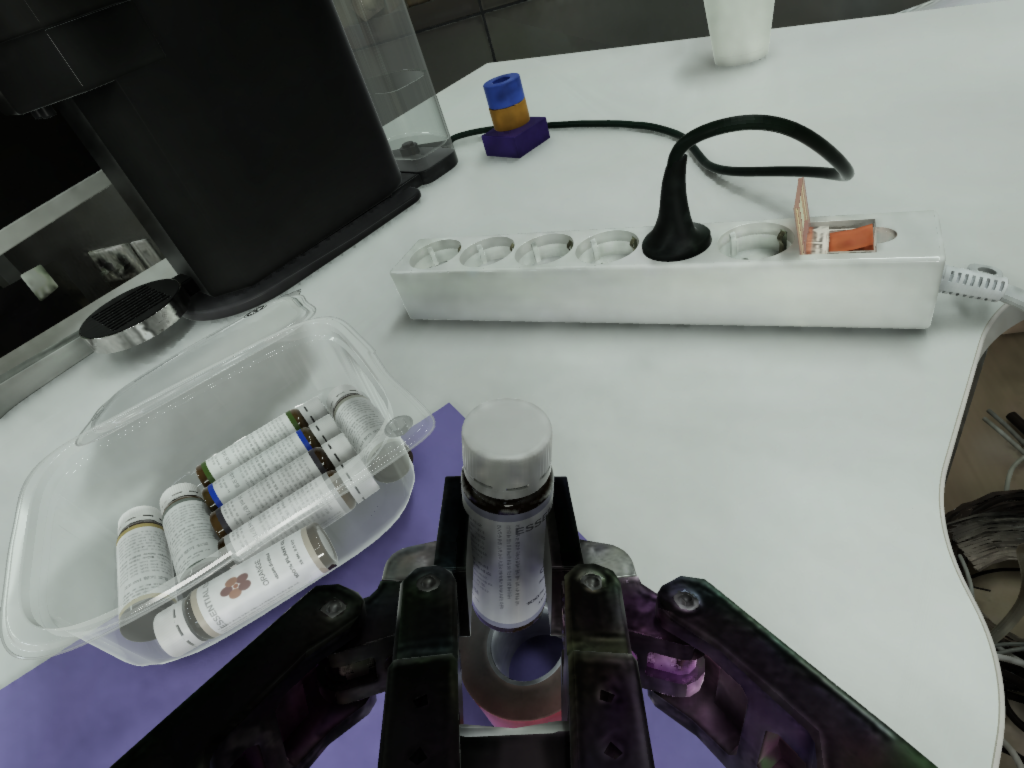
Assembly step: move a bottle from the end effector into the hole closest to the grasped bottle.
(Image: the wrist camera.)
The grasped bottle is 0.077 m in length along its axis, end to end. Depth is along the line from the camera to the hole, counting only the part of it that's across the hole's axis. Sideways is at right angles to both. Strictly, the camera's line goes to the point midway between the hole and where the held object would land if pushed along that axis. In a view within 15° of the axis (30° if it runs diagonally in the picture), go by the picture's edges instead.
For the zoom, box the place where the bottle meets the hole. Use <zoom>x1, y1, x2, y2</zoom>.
<zoom>340, 348, 760, 768</zoom>
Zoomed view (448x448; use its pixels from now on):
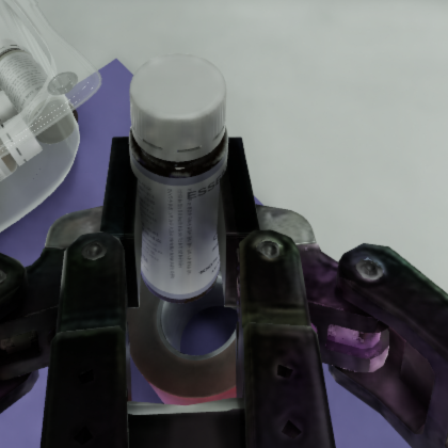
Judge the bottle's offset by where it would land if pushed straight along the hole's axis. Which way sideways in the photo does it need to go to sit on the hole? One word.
left
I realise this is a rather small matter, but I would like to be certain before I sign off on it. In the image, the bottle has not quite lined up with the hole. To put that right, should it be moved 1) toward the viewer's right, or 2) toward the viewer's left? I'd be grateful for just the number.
2
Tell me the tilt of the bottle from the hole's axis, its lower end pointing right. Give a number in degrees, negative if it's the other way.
-13.4
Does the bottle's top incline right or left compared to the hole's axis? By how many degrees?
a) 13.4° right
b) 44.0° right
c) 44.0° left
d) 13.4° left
a
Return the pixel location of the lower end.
(180, 267)
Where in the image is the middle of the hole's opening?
(200, 312)
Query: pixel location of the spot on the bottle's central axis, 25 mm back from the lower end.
(179, 219)
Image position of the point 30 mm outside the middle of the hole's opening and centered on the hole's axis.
(175, 265)
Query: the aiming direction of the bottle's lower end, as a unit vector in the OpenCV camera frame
[0.00, 0.76, 0.65]
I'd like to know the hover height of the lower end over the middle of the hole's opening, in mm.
27.7
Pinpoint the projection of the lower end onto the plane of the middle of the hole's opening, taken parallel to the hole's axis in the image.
(202, 310)
